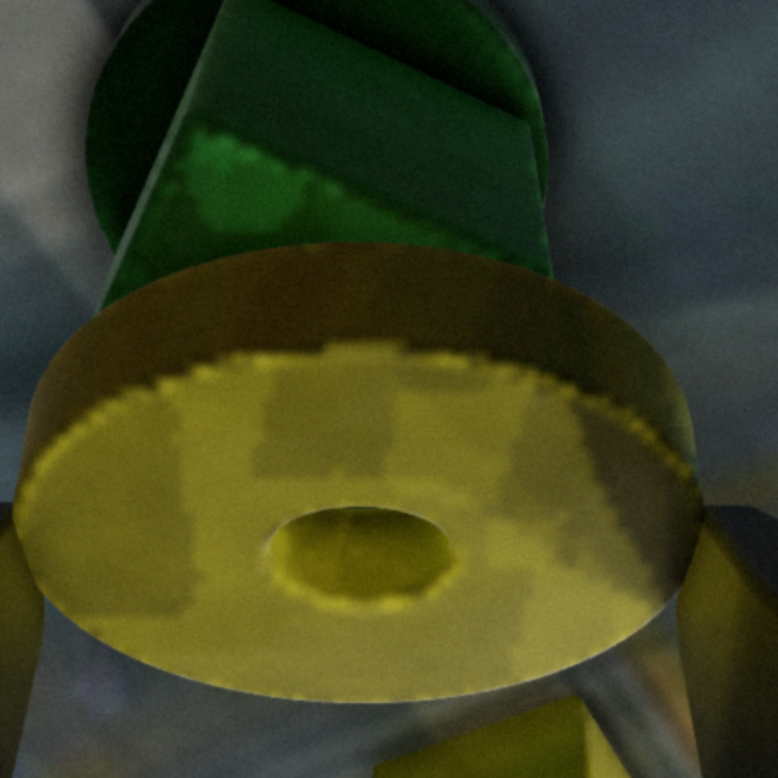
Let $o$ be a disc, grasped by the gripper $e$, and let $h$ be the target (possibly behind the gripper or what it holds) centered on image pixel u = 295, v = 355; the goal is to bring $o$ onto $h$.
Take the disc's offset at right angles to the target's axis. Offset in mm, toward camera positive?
2 mm
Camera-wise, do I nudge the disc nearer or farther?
farther
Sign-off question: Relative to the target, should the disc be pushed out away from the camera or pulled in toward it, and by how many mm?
Out away from the camera, 2 mm
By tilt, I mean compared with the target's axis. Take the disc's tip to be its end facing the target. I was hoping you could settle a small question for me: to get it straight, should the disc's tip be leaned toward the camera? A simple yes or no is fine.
No
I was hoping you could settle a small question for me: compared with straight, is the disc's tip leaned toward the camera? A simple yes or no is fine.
Yes
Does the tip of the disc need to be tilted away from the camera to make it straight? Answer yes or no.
yes
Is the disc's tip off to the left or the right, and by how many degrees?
The left, 3.3°
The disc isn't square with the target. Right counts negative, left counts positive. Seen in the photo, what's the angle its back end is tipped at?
-3.3°
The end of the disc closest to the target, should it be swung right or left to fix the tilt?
It should be swung right.
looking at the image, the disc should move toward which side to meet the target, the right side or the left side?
the left side
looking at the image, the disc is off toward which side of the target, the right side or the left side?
the right side
